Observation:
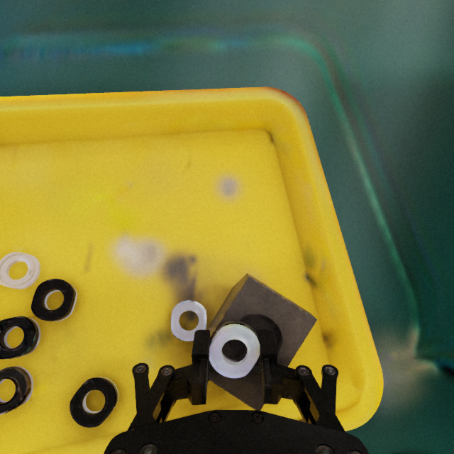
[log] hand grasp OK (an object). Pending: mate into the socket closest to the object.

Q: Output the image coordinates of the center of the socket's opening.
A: (255, 341)

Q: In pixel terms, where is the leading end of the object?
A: (234, 345)

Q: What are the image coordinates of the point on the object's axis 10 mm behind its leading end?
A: (234, 352)

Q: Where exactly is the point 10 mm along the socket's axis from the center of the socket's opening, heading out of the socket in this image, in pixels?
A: (256, 347)

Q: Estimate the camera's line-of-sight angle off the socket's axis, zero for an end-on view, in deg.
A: 17.8°

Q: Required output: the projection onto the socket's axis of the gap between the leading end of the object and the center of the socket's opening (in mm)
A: 3.5 mm

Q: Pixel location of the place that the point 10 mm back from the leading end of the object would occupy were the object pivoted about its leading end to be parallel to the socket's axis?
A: (234, 351)

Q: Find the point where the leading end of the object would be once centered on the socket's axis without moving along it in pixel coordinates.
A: (255, 343)

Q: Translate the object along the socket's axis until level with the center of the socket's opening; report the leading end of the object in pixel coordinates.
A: (234, 343)

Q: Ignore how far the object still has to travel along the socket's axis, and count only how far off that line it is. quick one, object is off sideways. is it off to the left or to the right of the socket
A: to the left

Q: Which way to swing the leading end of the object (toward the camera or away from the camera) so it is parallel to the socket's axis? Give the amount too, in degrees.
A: Away, 3.1°
